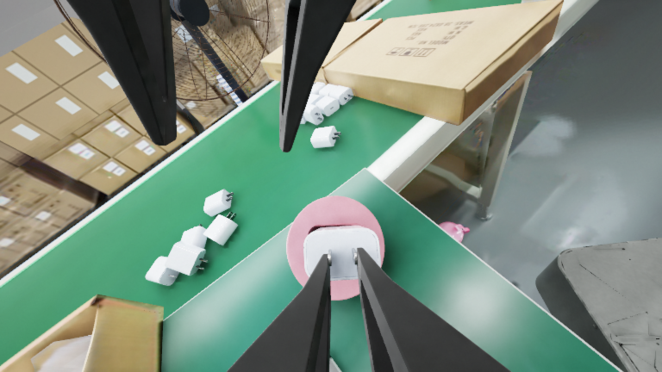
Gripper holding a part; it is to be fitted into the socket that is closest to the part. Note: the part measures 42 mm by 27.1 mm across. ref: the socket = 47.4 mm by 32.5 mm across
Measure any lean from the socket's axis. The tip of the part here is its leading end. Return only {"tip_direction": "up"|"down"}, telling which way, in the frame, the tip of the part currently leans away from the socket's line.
{"tip_direction": "up"}
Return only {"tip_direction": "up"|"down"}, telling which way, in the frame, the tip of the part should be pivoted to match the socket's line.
{"tip_direction": "down"}
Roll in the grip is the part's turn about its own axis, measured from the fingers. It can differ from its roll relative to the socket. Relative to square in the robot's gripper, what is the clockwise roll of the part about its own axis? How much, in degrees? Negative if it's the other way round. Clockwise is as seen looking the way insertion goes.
-1
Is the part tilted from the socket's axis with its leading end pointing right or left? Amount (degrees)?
Right, 14°
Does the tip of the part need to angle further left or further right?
Further left
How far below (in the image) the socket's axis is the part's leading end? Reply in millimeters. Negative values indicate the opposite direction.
-0.2
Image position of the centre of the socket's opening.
(338, 244)
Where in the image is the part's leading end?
(340, 244)
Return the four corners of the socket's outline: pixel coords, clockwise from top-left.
(306, 225), (364, 222), (369, 264), (308, 270)
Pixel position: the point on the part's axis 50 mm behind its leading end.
(342, 256)
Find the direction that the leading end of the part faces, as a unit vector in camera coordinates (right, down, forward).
[0.03, 0.14, 0.99]
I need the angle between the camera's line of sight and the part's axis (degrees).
7°
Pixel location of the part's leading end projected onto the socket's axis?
(340, 245)
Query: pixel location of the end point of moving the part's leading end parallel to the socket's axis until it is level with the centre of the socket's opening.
(338, 244)
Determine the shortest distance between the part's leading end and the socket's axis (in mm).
0.2 mm
